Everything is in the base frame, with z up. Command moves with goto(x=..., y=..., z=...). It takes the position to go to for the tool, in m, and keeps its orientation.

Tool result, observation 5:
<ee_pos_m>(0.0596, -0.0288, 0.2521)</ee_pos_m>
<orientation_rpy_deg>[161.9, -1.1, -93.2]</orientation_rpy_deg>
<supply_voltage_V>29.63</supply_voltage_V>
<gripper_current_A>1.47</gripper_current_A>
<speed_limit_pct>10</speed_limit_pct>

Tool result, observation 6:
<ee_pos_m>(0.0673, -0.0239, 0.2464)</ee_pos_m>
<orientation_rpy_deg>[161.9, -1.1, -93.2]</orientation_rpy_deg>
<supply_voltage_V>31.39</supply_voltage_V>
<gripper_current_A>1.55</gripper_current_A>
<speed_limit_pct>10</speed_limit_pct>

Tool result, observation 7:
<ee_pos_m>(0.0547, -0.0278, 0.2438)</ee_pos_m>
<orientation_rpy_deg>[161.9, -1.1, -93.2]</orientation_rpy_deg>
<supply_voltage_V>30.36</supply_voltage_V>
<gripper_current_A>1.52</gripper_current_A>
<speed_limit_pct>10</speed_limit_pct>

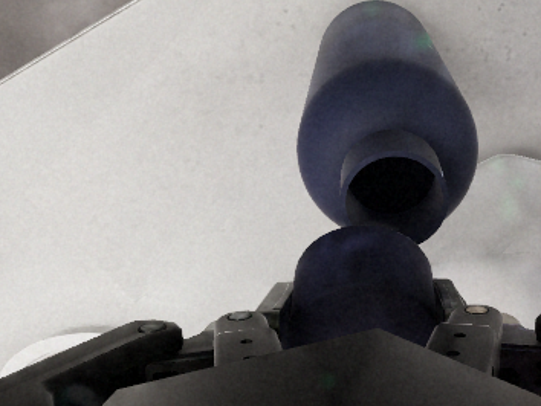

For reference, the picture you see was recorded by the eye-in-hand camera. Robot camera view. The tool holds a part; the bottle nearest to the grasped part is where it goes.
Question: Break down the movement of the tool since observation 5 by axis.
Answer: (-0.0049, 0.0010, -0.0083)
